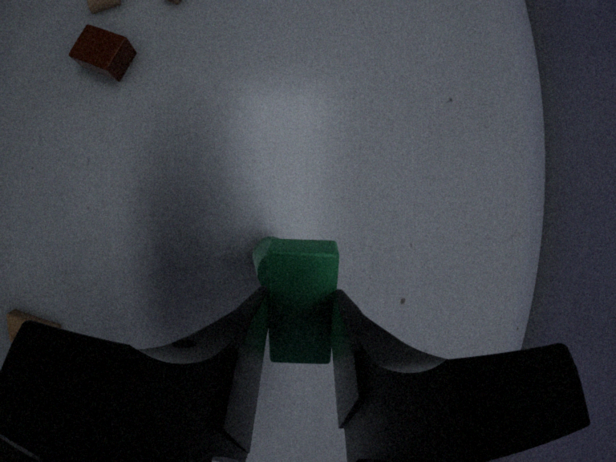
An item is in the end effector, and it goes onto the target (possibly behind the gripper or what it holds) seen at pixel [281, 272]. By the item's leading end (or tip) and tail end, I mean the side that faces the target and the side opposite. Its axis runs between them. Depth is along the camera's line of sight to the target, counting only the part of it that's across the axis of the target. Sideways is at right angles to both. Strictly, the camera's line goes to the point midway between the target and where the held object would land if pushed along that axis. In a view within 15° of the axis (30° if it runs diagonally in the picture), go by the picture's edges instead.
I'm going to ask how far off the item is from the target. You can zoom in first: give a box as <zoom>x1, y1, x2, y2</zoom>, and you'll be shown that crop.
<zoom>210, 240, 390, 420</zoom>
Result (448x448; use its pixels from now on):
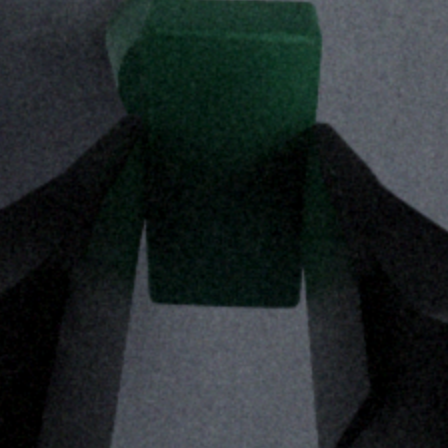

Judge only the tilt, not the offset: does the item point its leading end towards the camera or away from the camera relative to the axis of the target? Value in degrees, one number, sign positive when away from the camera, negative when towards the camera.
-4.1

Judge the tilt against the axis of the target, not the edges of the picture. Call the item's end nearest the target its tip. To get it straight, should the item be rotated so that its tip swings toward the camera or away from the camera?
Away from the camera

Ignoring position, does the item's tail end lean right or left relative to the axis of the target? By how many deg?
Left, 17.6°

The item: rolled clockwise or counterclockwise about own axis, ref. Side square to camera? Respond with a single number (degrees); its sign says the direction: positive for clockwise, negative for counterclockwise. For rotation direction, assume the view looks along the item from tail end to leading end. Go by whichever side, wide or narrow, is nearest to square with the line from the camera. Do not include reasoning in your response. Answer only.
-1.3

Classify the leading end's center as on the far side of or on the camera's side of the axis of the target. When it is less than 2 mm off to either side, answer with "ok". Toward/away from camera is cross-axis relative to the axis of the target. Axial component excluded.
ok

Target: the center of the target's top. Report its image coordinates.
x=176, y=82

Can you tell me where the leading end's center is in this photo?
x=229, y=140

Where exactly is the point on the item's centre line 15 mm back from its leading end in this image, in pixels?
x=226, y=183

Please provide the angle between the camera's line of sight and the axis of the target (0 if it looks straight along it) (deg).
17.1°

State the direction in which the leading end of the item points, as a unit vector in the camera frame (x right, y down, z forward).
[0.01, -0.33, 0.94]

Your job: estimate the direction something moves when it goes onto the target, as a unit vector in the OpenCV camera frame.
[-0.23, -0.13, 0.97]

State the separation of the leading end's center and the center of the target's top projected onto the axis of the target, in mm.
52 mm

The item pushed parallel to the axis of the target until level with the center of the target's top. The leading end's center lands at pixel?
x=186, y=75

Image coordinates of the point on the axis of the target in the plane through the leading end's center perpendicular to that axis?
x=216, y=149
